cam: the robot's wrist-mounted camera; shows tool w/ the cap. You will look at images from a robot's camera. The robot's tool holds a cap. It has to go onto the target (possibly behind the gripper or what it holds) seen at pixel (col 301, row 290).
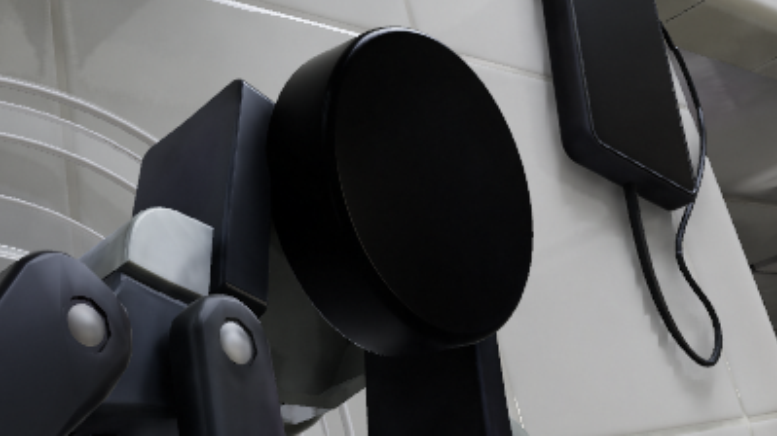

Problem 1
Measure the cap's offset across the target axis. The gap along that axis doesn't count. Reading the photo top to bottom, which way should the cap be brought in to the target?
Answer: Toward the bottom
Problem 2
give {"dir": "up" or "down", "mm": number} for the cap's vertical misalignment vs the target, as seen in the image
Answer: {"dir": "up", "mm": 7}
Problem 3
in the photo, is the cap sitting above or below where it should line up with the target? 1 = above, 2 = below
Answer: 1
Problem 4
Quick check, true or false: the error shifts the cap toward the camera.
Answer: True
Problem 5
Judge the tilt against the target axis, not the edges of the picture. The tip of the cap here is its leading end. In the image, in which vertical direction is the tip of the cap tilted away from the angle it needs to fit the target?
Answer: Up
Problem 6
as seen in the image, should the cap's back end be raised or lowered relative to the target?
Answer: it should be raised.
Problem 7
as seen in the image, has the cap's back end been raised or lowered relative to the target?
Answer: it's been lowered.
